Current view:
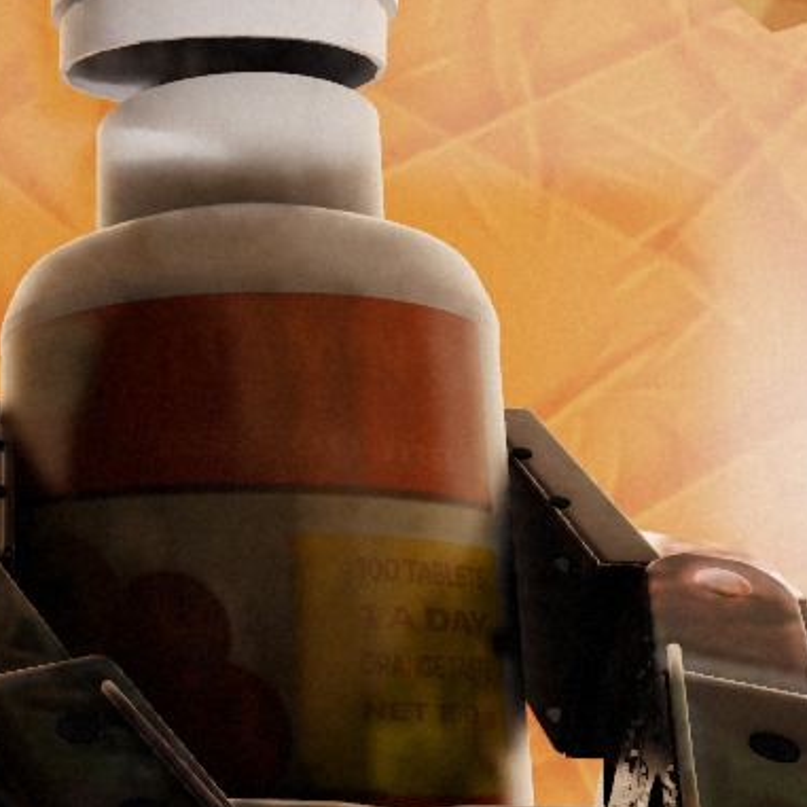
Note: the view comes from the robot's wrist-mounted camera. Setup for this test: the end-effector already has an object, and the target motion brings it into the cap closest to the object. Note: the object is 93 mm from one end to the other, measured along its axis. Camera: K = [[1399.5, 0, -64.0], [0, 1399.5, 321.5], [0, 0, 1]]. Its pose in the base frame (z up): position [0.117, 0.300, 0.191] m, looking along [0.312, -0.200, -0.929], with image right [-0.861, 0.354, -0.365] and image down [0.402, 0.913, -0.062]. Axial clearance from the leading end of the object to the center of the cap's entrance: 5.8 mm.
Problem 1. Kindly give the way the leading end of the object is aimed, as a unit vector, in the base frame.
[-0.33, -0.92, -0.20]
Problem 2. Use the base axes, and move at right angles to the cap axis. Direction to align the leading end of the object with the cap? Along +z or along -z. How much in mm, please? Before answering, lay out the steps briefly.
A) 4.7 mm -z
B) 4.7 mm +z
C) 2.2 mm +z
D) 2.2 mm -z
Move right ≈ -2.0 mm, along [-0.90, 0.41, -0.17]
Move farther from the camera ≈ -4.4 mm, along [0.16, -0.07, -0.98]
z: -2.0 × -0.17 + -4.4 × -0.98 = 4.7 mm
Answer: B
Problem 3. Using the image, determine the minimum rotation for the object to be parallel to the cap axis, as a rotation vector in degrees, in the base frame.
[-10, 5, -4]
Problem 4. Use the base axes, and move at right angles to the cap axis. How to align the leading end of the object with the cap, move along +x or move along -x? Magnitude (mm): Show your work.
Move right ≈ -2.0 mm, along [-0.90, 0.41, -0.17]
Move farther from the camera ≈ -4.4 mm, along [0.16, -0.07, -0.98]
x: -2.0 × -0.9 + -4.4 × 0.16 = 1.1 mm
Answer: 1.1 mm +x
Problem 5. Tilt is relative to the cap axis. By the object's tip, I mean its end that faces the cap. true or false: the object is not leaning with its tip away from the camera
false
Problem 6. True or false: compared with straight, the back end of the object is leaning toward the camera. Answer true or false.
true
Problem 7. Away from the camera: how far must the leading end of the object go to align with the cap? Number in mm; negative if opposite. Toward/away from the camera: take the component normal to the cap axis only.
-4.4
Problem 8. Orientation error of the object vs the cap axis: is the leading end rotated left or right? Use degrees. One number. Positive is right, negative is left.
-2
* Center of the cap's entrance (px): (218, 75)
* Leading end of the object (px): (234, 132)
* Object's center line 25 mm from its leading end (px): (240, 334)
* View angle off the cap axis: 77°
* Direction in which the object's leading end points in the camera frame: [0.03, -0.96, 0.27]
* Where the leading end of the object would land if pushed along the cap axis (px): (235, 83)
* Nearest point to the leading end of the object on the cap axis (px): (217, 125)
